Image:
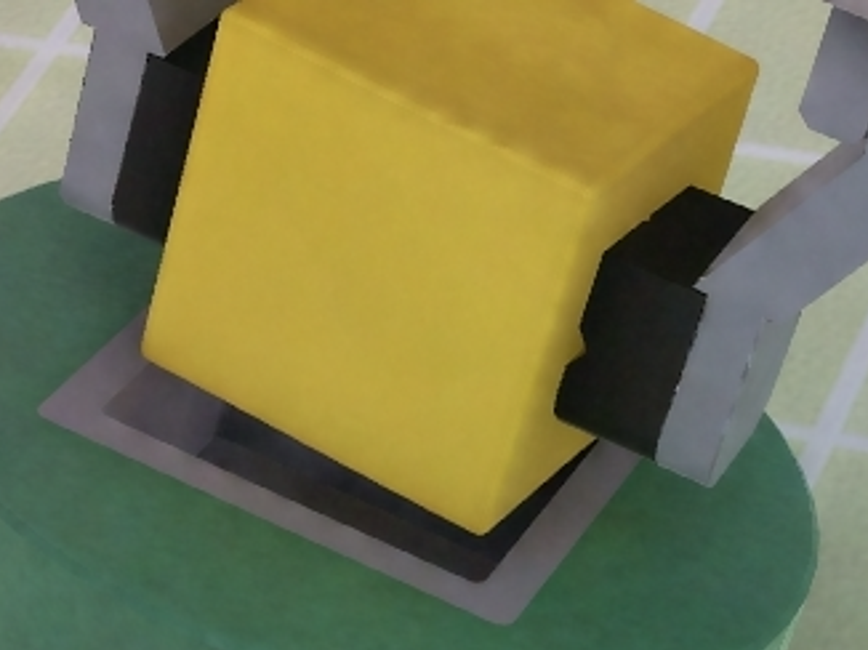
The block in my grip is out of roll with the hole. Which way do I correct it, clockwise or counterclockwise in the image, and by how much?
Counterclockwise, by 6°.
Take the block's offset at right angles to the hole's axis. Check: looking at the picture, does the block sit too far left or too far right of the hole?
Too far right
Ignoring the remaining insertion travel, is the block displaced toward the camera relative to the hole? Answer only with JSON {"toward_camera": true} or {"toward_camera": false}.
{"toward_camera": false}
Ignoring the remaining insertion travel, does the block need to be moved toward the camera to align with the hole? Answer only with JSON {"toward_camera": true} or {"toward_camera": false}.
{"toward_camera": true}
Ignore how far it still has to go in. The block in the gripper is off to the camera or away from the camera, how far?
Away from the camera, 6 mm.
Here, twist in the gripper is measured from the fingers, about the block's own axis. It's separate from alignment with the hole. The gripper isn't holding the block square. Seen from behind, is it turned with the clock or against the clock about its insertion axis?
It's turned with the clock.
